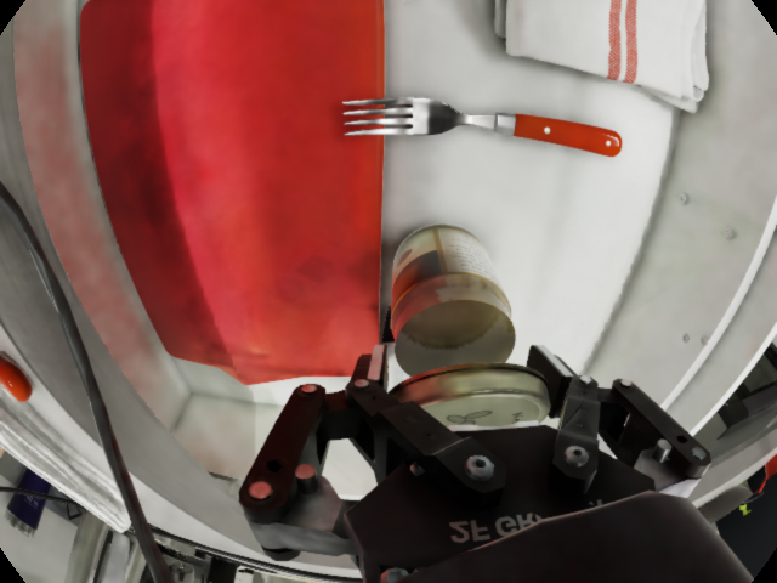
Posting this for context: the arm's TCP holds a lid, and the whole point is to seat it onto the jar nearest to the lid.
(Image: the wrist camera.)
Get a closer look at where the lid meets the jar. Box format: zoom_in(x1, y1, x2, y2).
zoom_in(250, 250, 560, 560)
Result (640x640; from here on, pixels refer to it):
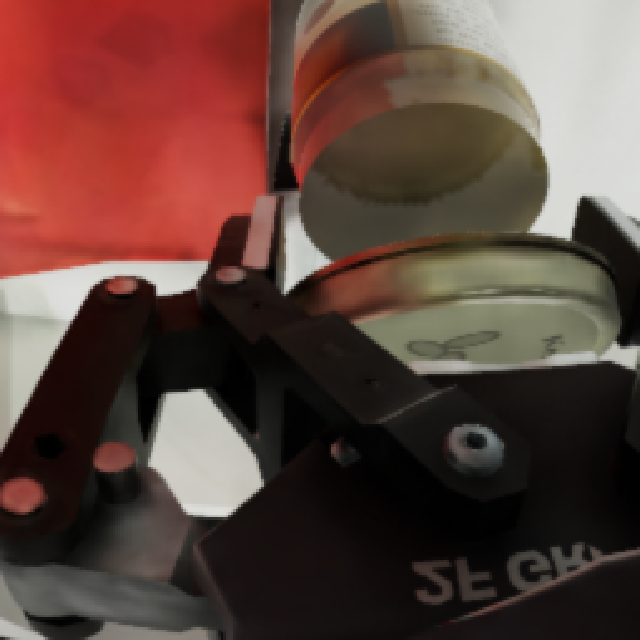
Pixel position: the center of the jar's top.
(426, 204)
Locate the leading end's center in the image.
(447, 317)
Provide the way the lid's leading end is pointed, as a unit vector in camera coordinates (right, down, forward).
[0.03, -0.73, 0.68]
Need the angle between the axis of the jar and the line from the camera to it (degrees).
47 degrees
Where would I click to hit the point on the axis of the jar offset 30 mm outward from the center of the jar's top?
(441, 295)
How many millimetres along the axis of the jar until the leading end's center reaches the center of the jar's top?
39.0 mm
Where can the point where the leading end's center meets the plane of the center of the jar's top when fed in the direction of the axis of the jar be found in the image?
(427, 193)
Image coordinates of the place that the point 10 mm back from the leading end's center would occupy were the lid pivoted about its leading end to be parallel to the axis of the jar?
(453, 355)
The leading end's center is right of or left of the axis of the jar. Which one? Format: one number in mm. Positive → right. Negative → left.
0.8
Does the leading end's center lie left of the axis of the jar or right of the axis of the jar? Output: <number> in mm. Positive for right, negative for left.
0.8
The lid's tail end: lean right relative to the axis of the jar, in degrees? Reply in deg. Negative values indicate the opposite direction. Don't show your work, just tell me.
-3
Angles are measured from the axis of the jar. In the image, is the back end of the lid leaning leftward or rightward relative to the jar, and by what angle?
Leftward, 3°
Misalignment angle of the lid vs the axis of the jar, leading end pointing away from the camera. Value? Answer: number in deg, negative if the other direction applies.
-11
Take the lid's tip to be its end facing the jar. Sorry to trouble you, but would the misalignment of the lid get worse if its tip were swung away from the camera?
No
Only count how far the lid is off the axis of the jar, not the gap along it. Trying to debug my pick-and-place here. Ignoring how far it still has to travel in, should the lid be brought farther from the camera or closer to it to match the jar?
Farther
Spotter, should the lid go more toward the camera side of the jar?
No
